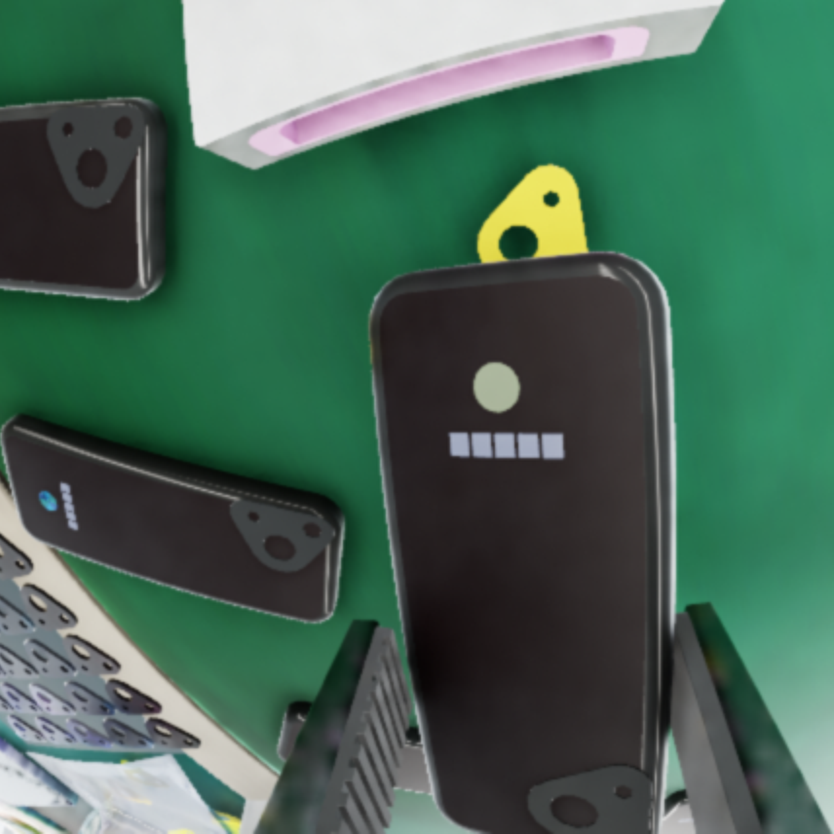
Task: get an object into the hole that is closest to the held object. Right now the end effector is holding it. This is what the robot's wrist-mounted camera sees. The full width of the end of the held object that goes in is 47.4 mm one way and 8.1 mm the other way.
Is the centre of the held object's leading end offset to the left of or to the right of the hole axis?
Right
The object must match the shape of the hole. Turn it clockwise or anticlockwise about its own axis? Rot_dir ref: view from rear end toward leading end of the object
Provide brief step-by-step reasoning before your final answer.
Across its leading end, its midline runs from (392, 275) to (634, 249)
Matched to the hole, that would run from (376, 272) to (635, 253)
So it's rolled about 17° anticlockwise
=> Clockwise
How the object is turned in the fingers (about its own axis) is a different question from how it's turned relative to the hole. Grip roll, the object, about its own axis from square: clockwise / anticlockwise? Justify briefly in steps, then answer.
Across its leading end, its midline runs from (392, 275) to (634, 249)
Square in the fingers, that would run from (374, 272) to (634, 254)
So it's rolled about 20° anticlockwise
=> Anticlockwise
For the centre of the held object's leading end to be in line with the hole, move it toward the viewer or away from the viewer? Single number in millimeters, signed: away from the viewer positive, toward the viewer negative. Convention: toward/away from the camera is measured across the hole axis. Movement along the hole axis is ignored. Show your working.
Leading end at (503, 261), hole at (444, 84)
Gap along the axis ≈ 25.6 mm
Pushed straight in, it lands at (464, 105)
Its miss has a component of 24.8 px away from the viewer
Scale that way ≈ 2.46 px/mm
Offset = 24.8 / 2.46 = 10.1 mm
=> -10.1
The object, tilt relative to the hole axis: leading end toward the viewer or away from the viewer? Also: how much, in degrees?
Away, 1°
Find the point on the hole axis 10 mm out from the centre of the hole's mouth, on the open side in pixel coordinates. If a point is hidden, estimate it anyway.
(459, 149)
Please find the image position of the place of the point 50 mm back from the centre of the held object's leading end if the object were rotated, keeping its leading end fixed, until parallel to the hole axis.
(579, 568)
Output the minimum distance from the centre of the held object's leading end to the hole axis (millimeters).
10.3 mm
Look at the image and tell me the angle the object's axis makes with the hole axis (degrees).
10°
